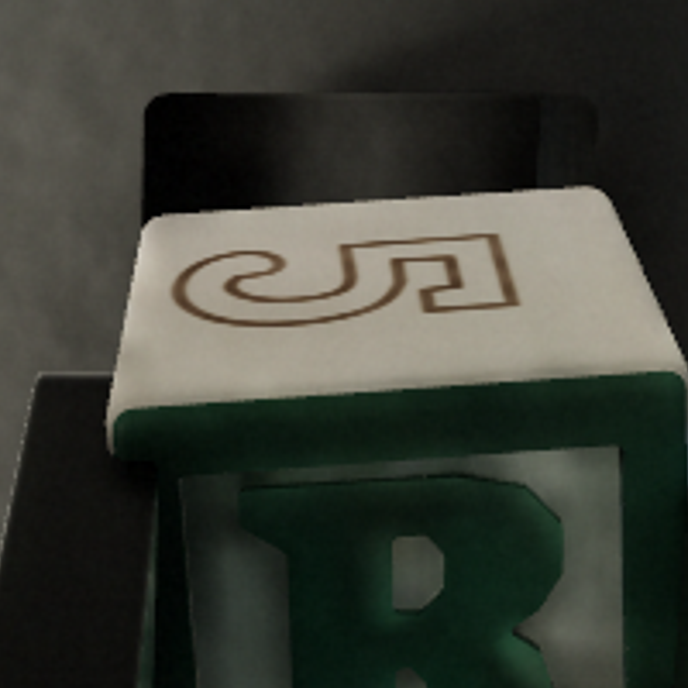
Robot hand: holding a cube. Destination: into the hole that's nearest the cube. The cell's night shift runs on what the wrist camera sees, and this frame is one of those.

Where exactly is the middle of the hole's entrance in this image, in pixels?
(366, 309)
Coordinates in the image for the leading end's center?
(387, 410)
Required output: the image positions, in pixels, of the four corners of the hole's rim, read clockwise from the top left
(140, 93), (599, 94), (572, 506), (138, 519)
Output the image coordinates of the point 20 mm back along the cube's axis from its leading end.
(400, 551)
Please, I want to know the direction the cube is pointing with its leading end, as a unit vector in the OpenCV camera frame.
[-0.06, -0.31, 0.95]
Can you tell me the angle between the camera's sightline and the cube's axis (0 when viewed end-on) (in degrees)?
24
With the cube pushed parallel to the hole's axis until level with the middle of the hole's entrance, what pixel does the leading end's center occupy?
(365, 350)
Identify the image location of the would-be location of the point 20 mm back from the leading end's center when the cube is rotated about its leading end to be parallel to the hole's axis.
(434, 540)
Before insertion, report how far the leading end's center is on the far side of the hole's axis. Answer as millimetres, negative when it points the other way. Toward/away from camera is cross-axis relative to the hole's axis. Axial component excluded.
+3.0
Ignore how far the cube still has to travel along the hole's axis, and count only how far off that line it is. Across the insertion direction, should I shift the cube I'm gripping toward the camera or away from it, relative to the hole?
I should shift it toward the camera.
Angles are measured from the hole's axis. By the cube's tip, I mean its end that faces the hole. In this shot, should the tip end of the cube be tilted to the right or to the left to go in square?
It should be tilted to the left.
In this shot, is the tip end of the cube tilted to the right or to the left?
It's tilted to the right.
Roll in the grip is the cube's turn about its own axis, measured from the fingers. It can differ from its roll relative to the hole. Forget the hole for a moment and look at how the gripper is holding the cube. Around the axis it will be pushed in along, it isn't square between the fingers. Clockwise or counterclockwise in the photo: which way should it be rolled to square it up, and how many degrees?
clockwise, 6 degrees
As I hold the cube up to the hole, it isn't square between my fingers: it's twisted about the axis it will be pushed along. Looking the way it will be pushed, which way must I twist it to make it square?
Clockwise
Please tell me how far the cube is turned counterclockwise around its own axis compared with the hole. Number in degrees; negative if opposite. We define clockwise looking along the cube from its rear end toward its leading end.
+5
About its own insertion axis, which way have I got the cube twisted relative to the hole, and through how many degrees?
Counterclockwise, through 5 degrees.
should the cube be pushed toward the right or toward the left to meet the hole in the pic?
toward the right
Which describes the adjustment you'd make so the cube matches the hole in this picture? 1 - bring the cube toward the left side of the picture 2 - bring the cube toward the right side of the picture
2
